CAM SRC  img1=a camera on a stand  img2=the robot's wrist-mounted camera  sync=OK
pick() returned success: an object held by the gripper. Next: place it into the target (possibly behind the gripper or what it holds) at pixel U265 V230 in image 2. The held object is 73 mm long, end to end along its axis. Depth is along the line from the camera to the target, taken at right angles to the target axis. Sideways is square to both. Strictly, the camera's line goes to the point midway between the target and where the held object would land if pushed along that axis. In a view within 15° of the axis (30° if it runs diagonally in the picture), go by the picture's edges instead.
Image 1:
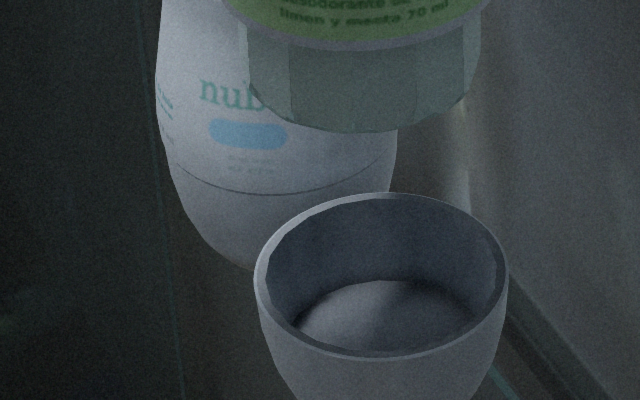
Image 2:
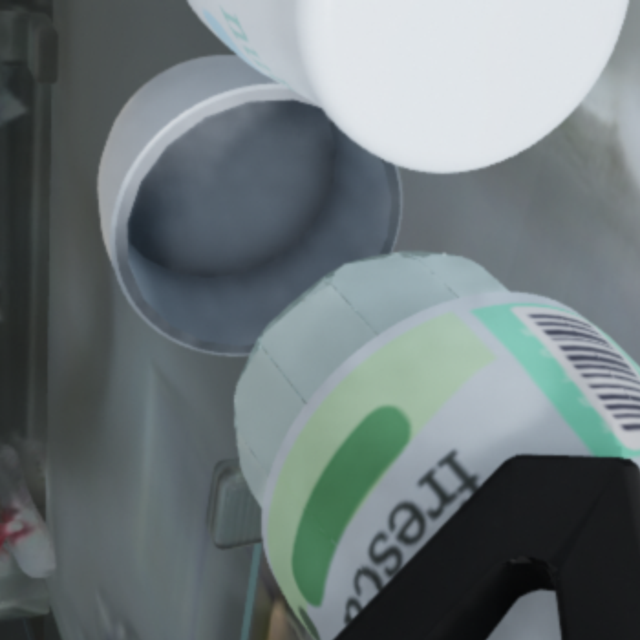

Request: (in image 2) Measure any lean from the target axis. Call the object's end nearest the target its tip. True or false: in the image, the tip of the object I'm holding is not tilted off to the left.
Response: False
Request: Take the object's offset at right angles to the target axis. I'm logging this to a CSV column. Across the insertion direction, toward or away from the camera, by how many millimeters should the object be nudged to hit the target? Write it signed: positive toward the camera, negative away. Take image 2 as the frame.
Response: -2.4
